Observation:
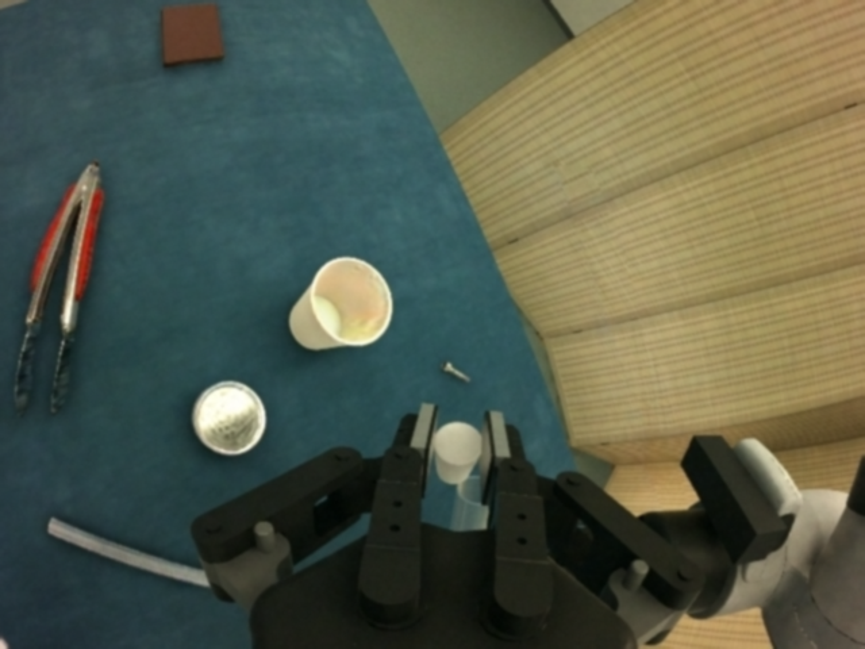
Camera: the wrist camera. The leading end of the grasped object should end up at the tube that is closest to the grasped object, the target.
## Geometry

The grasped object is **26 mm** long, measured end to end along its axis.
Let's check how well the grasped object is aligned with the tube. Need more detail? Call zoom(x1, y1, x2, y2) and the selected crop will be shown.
zoom(330, 350, 510, 530)
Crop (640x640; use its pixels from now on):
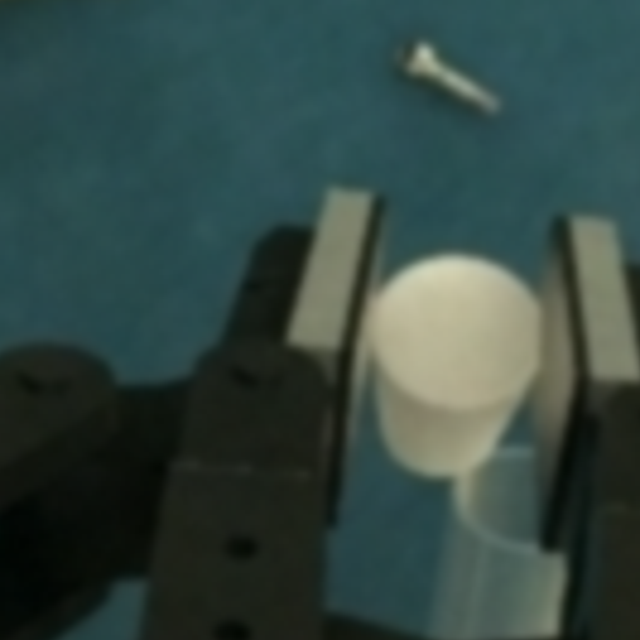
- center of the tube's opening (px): (526, 495)
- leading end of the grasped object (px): (438, 426)
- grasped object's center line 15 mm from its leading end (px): (449, 373)
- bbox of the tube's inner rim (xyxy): [460, 451, 590, 541]
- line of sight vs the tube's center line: 46.4 degrees
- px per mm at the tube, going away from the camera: 4.8
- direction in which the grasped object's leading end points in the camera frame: [-0.05, 0.72, 0.69]
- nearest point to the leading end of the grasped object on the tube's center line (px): (544, 407)
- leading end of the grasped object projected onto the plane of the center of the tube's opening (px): (425, 514)
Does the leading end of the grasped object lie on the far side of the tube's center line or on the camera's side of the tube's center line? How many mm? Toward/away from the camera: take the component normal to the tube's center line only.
7 mm to the camera's side
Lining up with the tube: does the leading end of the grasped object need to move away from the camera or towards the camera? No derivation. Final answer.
away
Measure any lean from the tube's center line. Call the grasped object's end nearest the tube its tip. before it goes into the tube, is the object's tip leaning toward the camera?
no
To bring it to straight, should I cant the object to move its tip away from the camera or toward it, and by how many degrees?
Tip toward the camera, 21.9°
